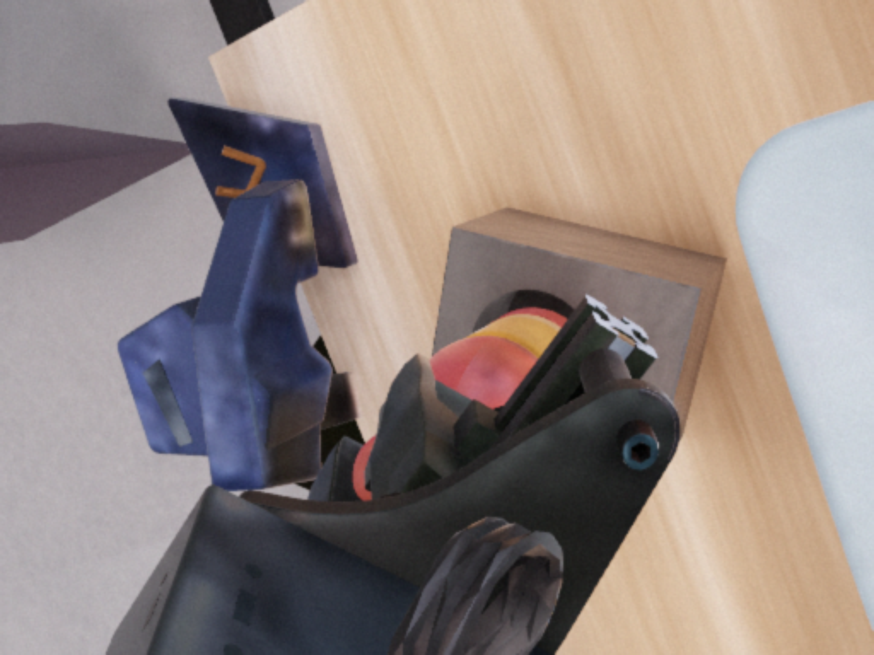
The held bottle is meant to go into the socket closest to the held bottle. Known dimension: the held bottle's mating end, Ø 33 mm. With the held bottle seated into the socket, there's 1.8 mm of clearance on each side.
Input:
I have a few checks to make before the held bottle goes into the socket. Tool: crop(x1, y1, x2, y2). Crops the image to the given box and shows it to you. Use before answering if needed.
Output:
crop(390, 230, 660, 500)
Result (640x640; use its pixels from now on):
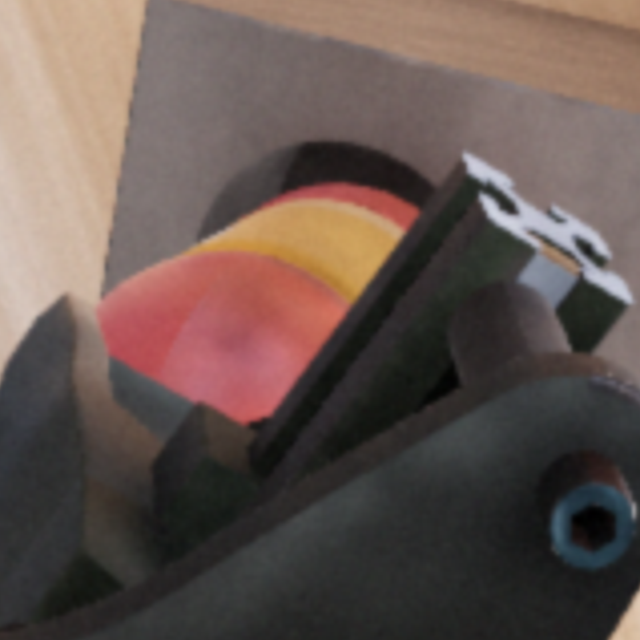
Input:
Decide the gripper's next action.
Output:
Tilt the held bottle's rear end 6 degrees to the left and 5 degrees toward the bottom of the picture, pivoting on its leading end. Move the held bottle 2 mm to the left and 2 mm toward the top of the picture. Then guide it straight in.
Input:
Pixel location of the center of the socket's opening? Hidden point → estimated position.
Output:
(335, 294)
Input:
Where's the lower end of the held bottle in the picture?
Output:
(344, 322)
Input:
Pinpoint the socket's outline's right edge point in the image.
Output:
(486, 312)
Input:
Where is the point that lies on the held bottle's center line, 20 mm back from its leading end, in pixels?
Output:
(304, 357)
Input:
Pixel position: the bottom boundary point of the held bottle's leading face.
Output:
(338, 459)
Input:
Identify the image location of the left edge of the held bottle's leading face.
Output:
(209, 308)
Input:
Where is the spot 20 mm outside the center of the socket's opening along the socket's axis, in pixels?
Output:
(276, 340)
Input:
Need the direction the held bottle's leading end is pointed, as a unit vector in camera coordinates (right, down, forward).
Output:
[0.31, -0.15, 0.94]
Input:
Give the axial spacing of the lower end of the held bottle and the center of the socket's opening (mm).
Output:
3
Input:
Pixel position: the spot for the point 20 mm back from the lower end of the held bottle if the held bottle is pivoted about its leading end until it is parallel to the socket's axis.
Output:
(285, 371)
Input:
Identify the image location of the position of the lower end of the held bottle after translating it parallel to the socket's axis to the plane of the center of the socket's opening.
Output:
(353, 314)
